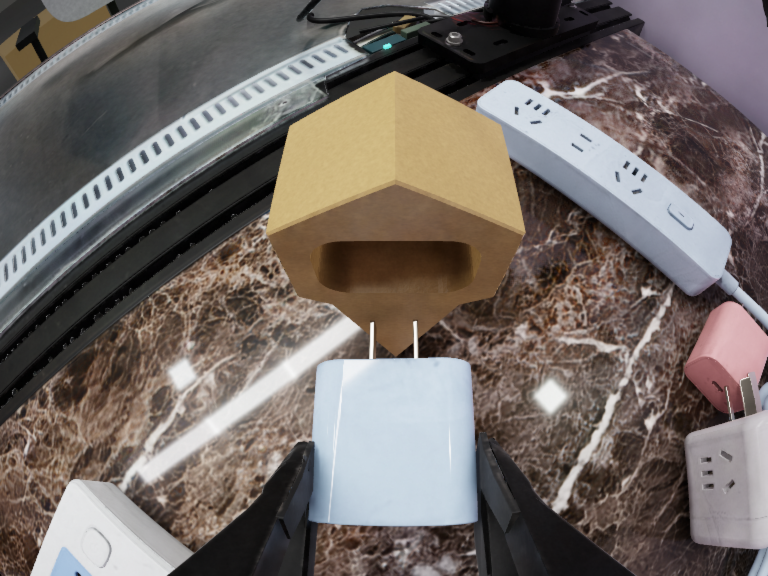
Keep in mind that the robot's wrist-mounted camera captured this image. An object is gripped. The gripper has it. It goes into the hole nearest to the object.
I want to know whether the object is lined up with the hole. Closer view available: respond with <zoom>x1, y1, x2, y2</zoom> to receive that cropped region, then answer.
<zoom>150, 120, 590, 560</zoom>
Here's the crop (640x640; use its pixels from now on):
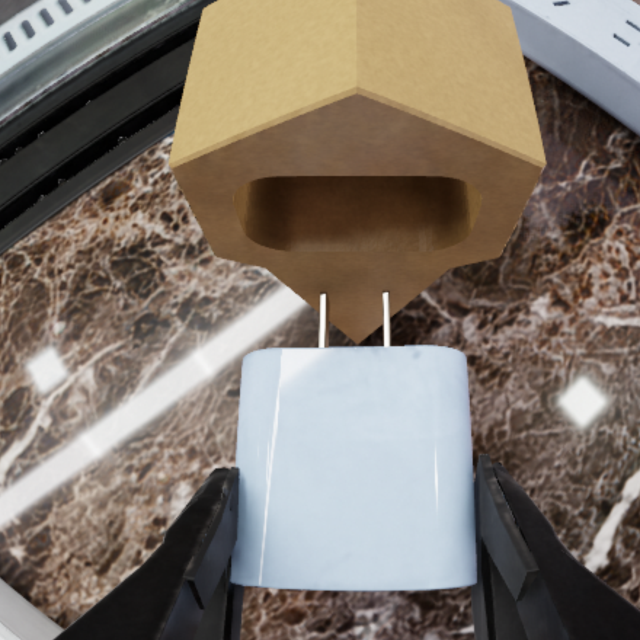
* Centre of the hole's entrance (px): x=357, y=218
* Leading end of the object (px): x=355, y=295
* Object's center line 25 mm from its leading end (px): x=355, y=414
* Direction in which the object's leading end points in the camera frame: [0.01, -0.87, 0.49]
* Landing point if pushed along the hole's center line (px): x=355, y=264
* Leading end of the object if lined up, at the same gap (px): x=357, y=253
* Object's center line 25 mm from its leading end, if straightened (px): x=354, y=415
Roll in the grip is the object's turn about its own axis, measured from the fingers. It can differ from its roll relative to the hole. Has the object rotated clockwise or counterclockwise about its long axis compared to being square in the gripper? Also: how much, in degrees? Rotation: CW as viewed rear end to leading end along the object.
3.5° counterclockwise
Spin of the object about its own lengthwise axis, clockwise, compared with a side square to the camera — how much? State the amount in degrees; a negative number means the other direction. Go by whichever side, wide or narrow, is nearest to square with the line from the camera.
-3.0
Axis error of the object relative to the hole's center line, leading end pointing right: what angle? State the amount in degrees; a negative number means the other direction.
-0.3
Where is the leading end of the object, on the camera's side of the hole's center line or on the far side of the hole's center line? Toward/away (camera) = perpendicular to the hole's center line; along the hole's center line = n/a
Far side
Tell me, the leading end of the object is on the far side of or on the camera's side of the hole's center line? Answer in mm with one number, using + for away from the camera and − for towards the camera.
20.6
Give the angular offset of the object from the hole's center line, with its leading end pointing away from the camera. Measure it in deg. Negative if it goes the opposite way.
3.7
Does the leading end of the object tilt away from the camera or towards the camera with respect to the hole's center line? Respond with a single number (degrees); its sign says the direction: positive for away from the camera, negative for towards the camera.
3.7
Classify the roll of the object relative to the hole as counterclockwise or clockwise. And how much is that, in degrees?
2.8° counterclockwise
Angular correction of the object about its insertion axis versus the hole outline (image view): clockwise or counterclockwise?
clockwise
